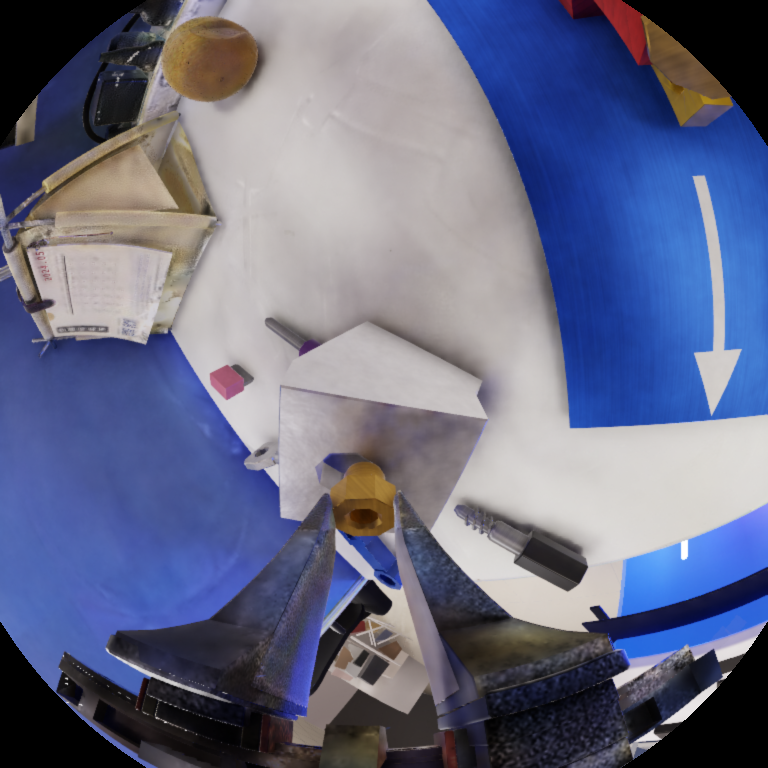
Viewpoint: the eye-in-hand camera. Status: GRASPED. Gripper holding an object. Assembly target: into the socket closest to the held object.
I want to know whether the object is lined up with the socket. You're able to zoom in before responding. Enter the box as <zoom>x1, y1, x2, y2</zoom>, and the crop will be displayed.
<zoom>310, 400, 480, 570</zoom>
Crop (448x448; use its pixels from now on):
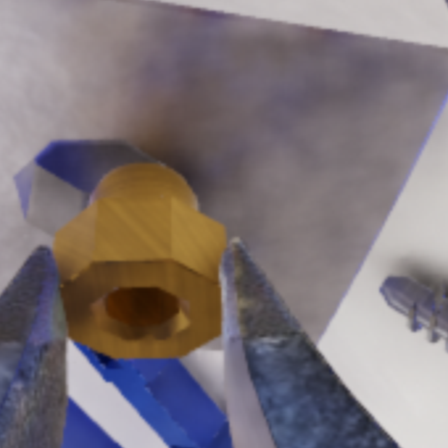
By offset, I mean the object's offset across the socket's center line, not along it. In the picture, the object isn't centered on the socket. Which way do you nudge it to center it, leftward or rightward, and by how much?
Leftward, 6.8 mm
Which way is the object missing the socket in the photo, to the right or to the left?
It's missing it to the right.
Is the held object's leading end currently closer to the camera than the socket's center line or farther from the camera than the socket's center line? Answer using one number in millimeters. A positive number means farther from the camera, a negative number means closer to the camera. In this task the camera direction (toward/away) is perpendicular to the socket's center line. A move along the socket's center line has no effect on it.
-2.1
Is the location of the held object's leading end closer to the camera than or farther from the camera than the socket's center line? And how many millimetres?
Closer, 2.1 mm
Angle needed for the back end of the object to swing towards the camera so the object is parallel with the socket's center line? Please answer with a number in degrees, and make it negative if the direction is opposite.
1.1
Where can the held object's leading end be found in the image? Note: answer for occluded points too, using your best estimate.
(143, 193)
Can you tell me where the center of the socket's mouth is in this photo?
(97, 198)
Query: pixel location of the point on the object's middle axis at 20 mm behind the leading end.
(141, 303)
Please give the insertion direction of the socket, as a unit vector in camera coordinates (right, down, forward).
[-0.02, -0.49, 0.87]
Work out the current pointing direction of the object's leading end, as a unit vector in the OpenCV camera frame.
[-0.03, -0.51, 0.86]
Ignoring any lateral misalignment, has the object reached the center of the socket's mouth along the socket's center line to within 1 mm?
Yes
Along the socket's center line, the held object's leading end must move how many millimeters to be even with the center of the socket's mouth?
0.4 mm
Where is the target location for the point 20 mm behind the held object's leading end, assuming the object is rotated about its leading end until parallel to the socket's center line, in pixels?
(140, 301)
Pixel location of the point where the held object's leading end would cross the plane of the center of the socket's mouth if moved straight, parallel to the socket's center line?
(143, 191)
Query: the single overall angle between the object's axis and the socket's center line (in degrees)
1.2 degrees
